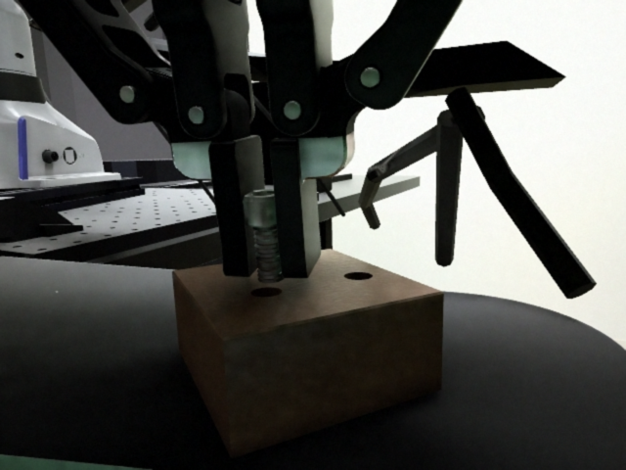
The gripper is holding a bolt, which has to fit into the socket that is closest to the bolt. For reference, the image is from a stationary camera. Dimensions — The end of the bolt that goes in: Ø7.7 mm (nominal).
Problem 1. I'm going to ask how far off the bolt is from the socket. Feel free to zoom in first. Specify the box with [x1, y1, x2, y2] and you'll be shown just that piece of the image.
[170, 150, 350, 330]
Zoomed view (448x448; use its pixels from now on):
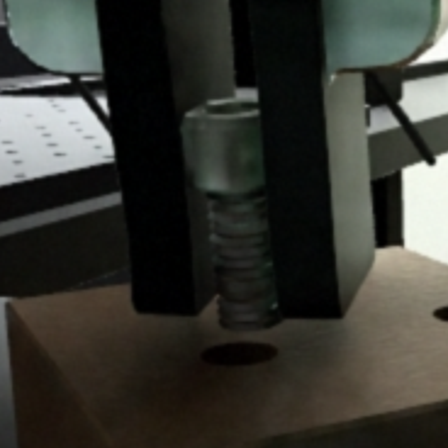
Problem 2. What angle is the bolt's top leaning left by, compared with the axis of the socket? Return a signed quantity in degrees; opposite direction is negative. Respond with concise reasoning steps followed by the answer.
Bottom at (252, 318)
20 mm back along its center line: (236, 150)
If it were straight, that would be at (243, 146)
The difference has a component of 7.0 px left
At about 9.02 px/mm, that's 7.0 / 9.02 = 0.8 mm
Its top leans asin(0.8 / 20) = 2° that way, so its bottom points right
Answer: 2
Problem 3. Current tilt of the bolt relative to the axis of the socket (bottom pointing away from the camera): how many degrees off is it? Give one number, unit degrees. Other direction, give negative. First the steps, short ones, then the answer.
Bottom at (252, 318)
20 mm back along its center line: (236, 150)
If it were straight, that would be at (243, 146)
The difference has a component of 2.4 px closer to the camera
At about 1.16 px/mm, that's 2.4 / 1.16 = 2.1 mm
Its top leans asin(2.1 / 20) = 6° that way, so its bottom points farther from the camera
Answer: 6
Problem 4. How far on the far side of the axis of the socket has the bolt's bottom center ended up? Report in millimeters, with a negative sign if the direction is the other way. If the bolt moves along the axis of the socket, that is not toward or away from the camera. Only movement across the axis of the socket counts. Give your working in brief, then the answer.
Bottom at (252, 318), socket at (239, 353)
Gap along the axis ≈ 2.6 mm
Pushed straight in, it lands at (253, 340)
Its miss has a component of 12.2 px farther from the camera
Scale that way ≈ 2.63 px/mm
Offset = 12.2 / 2.63 = 4.6 mm
Answer: 4.6
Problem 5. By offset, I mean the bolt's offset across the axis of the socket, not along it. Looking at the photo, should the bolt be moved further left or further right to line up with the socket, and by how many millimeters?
Further left, 1.6 mm
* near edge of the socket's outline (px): (239, 365)
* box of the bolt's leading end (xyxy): [218, 306, 285, 332]
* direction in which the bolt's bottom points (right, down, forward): [0.06, 0.95, 0.29]
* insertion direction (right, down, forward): [0.03, 0.98, 0.19]
